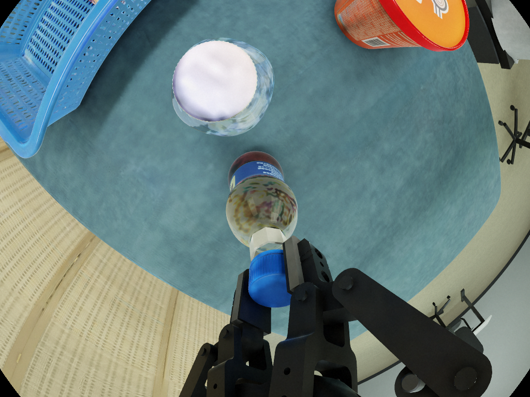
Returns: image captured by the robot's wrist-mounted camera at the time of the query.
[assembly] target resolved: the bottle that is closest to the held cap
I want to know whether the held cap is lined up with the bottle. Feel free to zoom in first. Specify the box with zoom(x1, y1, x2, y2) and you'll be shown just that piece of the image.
zoom(230, 210, 330, 310)
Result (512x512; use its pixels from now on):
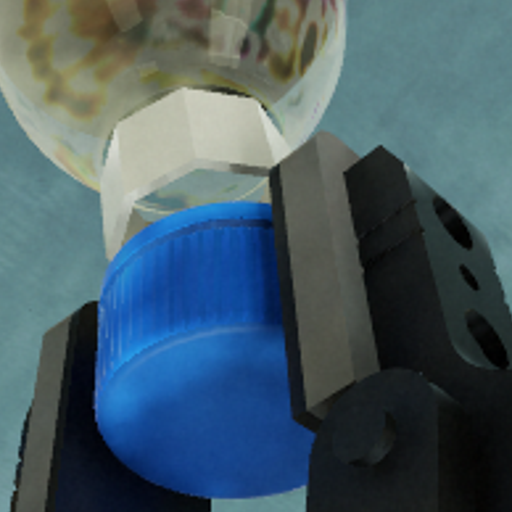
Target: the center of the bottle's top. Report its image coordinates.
(209, 239)
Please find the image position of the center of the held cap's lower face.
(235, 302)
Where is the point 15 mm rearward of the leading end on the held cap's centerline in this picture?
(239, 401)
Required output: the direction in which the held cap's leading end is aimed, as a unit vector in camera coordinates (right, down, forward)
[0.01, -0.43, 0.90]
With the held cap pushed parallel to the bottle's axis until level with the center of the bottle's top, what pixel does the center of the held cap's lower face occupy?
(221, 240)
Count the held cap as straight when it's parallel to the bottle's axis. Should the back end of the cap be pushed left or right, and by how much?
Right, 6.4°
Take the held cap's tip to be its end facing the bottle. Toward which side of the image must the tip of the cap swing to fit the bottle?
Left
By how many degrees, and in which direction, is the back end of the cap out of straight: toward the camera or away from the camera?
1.5°, toward the camera
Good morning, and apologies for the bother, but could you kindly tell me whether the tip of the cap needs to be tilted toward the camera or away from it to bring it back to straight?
Toward
